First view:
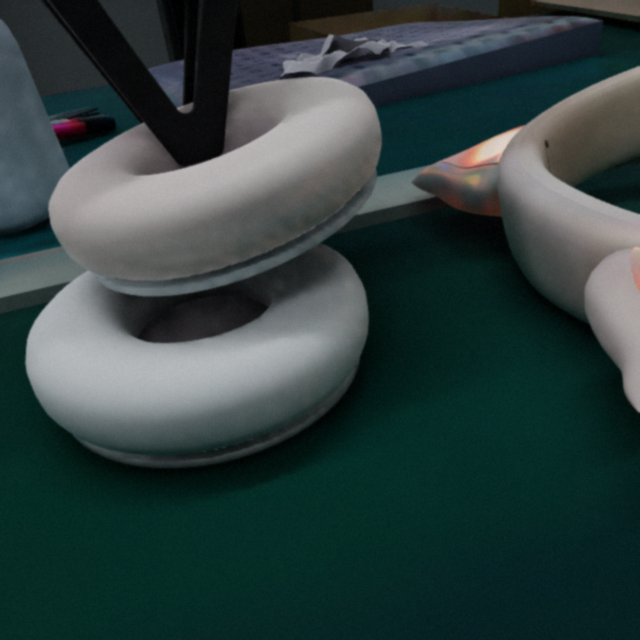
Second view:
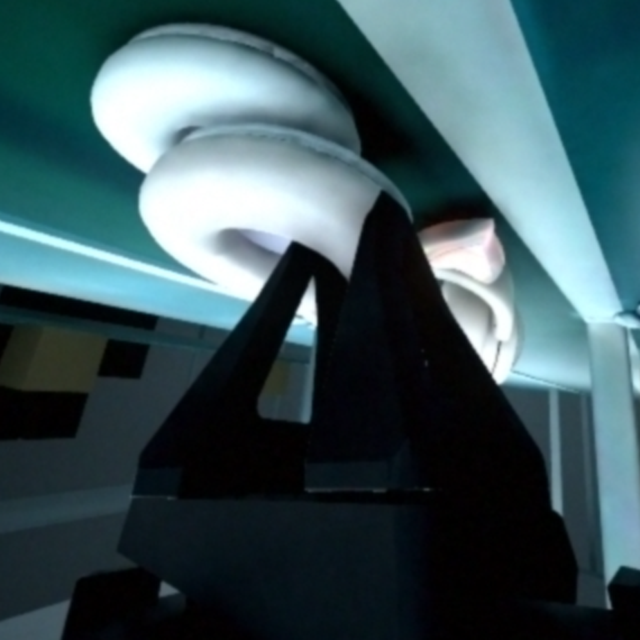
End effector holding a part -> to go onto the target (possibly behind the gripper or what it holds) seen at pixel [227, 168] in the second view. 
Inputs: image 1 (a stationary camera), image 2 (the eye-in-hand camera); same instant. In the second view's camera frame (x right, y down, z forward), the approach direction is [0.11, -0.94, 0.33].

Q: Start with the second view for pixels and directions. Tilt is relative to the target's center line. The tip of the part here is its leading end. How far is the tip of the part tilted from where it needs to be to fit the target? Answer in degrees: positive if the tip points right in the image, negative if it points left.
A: +7°
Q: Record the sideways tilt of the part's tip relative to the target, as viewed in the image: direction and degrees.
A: Right, 7°
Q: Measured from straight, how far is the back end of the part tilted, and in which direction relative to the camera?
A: 7°, toward the camera
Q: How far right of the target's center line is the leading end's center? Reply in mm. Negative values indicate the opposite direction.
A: 27.2
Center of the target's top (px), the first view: [192, 289]
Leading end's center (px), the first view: [234, 212]
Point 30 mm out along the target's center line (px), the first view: [167, 185]
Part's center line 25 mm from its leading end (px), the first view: [202, 133]
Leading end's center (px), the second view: [295, 207]
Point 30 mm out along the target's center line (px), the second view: [207, 244]
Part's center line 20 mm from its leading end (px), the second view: [279, 254]
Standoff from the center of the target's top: 11.1 mm
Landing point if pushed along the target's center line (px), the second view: [300, 181]
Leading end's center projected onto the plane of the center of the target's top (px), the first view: [240, 245]
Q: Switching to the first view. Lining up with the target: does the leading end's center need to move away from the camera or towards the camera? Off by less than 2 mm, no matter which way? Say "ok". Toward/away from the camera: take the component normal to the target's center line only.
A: Towards
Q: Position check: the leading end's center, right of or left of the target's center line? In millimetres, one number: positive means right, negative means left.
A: 16.3
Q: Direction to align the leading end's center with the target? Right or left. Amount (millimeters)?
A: Left, 16.3 mm
